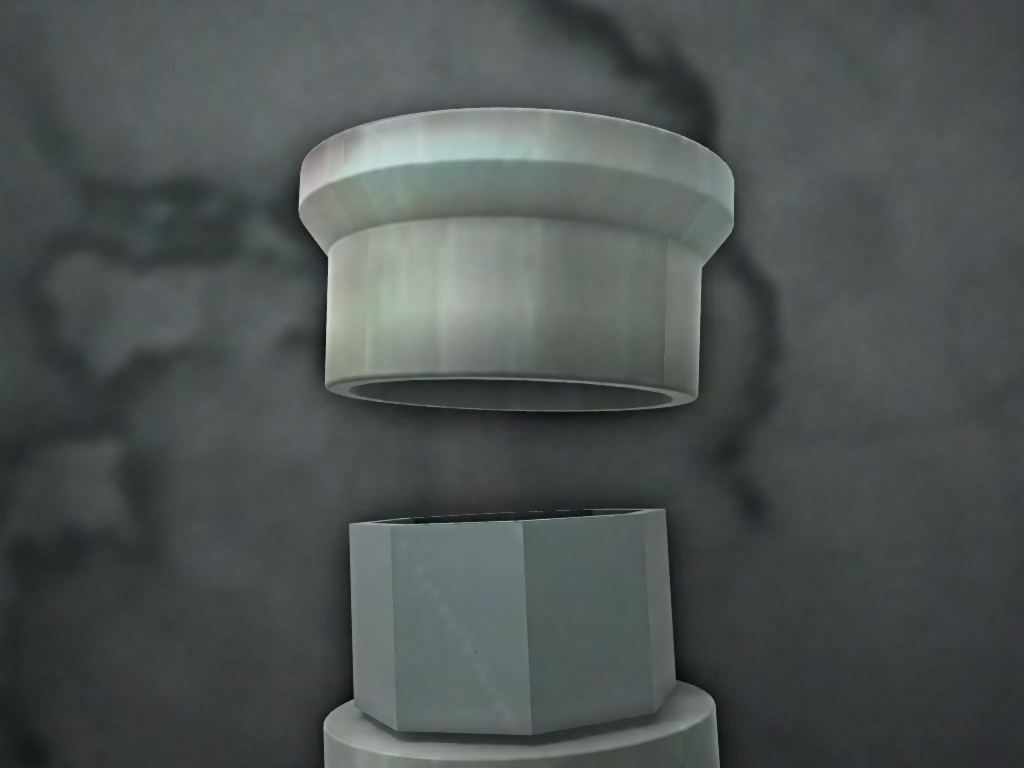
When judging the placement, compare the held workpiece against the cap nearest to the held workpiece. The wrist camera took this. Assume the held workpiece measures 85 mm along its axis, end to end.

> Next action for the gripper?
Swing the held workpiece's rear end 4.5 degrees left, pivoting on its leading end. Move the held workpiece 1.6 mm away from the camera. Then slide it straight in.
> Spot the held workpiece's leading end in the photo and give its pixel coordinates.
(509, 515)
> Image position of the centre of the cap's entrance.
(511, 397)
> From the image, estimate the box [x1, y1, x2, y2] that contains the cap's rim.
[349, 379, 673, 410]
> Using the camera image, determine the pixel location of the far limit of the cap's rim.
(511, 409)
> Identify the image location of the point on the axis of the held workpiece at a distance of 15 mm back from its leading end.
(519, 718)
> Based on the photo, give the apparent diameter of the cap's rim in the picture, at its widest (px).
324 px
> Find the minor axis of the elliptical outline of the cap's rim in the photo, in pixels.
30 px
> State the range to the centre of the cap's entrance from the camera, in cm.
7.7 cm
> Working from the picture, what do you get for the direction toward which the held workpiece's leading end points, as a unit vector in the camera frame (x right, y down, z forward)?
[-0.05, -0.99, 0.11]
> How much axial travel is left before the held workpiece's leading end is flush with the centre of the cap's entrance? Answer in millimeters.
9.1 mm
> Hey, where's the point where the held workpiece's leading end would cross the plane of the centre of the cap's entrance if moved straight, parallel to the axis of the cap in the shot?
(512, 395)
